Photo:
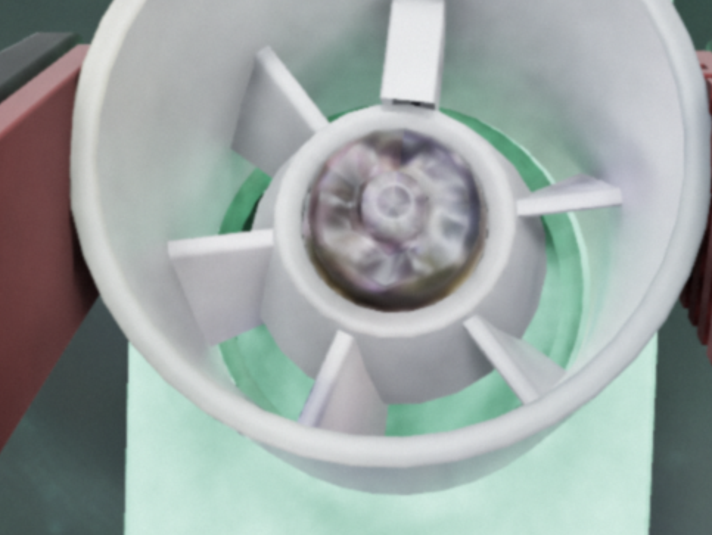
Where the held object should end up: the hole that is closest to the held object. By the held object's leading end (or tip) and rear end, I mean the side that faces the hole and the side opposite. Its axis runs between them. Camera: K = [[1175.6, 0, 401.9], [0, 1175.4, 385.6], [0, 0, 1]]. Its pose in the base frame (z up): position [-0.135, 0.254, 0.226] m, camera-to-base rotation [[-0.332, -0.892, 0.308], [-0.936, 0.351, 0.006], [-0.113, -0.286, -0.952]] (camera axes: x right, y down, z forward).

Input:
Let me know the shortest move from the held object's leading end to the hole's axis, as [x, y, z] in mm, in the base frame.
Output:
[0.2, 0.0, 0.1]
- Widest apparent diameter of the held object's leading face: 417 px
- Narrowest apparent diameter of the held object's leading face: 404 px
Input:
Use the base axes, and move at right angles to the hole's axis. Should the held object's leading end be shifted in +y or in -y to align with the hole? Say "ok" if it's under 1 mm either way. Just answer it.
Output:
ok
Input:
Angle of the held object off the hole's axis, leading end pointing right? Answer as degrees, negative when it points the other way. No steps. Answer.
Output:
1
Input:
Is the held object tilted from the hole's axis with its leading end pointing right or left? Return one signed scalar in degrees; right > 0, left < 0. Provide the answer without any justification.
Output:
1
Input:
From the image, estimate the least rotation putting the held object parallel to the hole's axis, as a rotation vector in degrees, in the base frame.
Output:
[-2, -11, -1]
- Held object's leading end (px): [399, 286]
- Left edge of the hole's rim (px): [209, 289]
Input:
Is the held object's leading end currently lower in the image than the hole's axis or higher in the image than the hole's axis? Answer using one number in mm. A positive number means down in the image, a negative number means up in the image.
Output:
0.2
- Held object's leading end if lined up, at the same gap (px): [398, 284]
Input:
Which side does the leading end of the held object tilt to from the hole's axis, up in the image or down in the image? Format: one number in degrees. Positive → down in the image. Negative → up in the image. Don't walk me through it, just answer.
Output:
11
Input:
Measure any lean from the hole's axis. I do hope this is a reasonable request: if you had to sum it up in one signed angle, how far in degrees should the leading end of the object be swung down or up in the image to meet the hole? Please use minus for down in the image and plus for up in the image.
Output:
+11°
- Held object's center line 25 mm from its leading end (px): [395, 235]
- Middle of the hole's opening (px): [396, 289]
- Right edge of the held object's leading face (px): [608, 285]
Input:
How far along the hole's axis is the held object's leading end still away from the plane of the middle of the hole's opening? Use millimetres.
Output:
Hard to tell from nearly end-on: about 17 to 37 mm. A side view would help.
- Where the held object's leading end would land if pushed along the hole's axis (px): [397, 291]
